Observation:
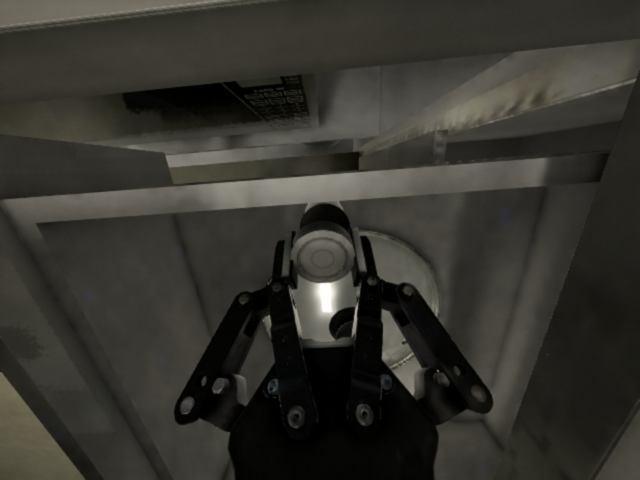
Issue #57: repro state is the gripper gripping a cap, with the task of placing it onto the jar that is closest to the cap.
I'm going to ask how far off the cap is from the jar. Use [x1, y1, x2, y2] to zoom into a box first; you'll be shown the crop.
[250, 190, 360, 300]
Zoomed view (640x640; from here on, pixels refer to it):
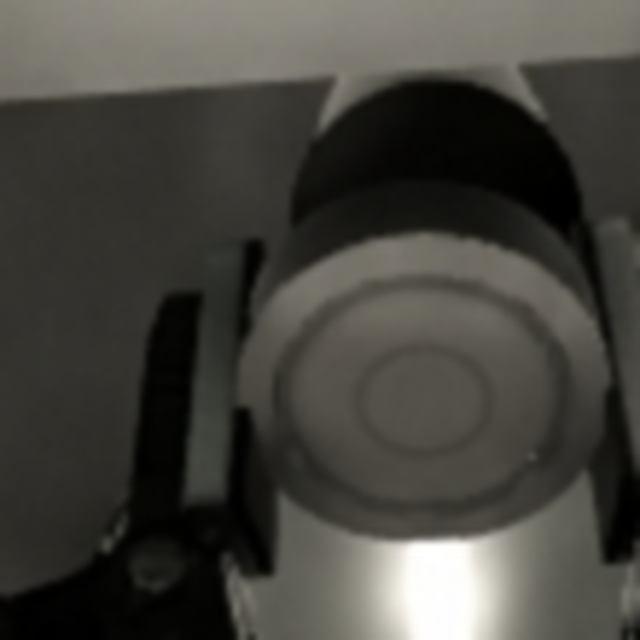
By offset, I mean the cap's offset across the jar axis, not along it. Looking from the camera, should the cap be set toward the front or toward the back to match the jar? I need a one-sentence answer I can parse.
It should be set toward the front.
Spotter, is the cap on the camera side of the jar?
No
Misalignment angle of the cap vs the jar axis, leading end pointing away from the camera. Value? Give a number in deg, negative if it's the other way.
-12
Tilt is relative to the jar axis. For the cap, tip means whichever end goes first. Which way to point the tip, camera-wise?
Away from the camera.
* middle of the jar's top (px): (436, 226)
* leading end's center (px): (421, 338)
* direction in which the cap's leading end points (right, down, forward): [0.00, -0.51, 0.86]
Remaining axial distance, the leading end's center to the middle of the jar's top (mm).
Can't tell exactly at this size: probably 22 to 40 mm. A closer look would settle it.
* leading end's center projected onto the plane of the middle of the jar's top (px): (421, 266)
